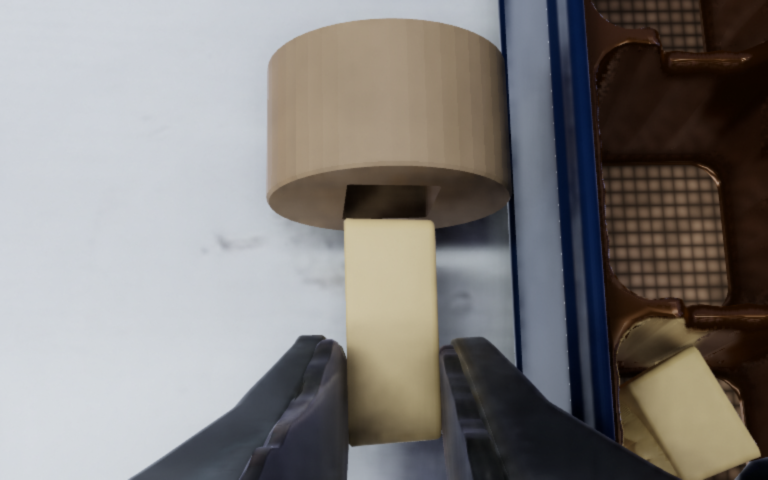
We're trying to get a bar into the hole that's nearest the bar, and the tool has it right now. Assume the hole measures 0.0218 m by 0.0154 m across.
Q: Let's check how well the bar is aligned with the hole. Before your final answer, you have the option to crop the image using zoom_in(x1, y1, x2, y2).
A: zoom_in(200, 90, 590, 480)
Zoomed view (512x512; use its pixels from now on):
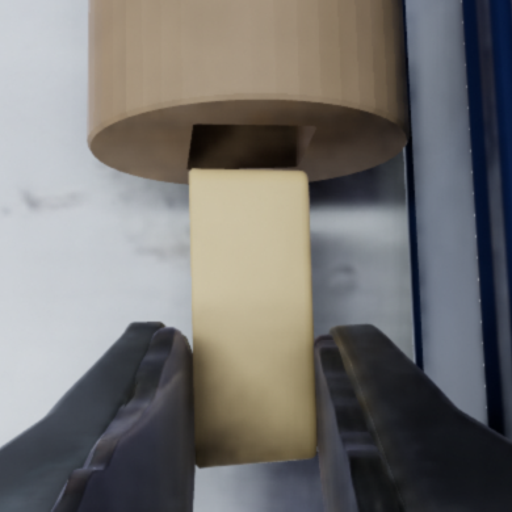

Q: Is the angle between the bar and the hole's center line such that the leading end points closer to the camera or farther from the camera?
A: closer

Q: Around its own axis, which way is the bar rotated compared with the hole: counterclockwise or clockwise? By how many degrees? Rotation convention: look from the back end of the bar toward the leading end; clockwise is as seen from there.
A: counterclockwise, 4 degrees

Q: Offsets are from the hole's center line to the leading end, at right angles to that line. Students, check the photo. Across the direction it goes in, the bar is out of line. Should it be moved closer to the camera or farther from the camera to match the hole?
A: Farther

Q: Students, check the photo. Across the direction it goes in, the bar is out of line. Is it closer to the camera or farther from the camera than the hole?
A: Closer

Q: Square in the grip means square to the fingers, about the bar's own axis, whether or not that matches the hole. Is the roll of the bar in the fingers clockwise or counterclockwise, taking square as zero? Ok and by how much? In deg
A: clockwise, 2 degrees

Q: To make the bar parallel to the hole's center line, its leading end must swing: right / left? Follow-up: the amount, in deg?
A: right, 1 degree

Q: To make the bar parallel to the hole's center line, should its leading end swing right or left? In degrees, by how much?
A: right, 1 degree

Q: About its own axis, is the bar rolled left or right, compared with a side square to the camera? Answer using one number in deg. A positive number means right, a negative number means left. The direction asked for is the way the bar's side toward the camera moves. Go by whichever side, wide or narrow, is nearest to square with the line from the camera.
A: 1

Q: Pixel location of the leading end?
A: (247, 175)

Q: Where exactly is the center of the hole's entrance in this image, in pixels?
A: (248, 148)

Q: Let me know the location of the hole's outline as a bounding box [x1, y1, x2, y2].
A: [186, 123, 314, 169]

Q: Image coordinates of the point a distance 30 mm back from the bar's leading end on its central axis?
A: (255, 412)

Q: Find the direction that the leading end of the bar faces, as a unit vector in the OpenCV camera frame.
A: [-0.03, -0.99, 0.11]

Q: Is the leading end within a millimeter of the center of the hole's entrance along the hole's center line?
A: no

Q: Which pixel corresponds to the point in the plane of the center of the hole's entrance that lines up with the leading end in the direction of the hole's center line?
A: (246, 144)
